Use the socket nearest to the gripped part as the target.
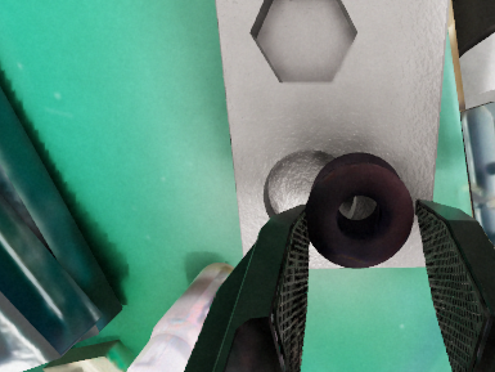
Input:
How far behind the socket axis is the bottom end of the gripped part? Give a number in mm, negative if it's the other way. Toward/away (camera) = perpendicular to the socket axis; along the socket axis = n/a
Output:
-2.8
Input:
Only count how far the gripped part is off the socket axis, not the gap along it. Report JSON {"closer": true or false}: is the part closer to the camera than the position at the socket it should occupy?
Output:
{"closer": true}
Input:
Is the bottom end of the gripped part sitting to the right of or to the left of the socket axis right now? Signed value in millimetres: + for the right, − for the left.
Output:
+17.2
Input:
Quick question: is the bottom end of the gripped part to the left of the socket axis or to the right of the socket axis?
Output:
right
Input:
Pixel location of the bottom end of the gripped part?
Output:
[357, 200]
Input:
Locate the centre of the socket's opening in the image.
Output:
[310, 197]
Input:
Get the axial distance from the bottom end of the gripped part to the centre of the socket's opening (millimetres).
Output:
12.4 mm
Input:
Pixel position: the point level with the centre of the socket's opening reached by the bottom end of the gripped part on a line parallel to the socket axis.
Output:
[354, 191]
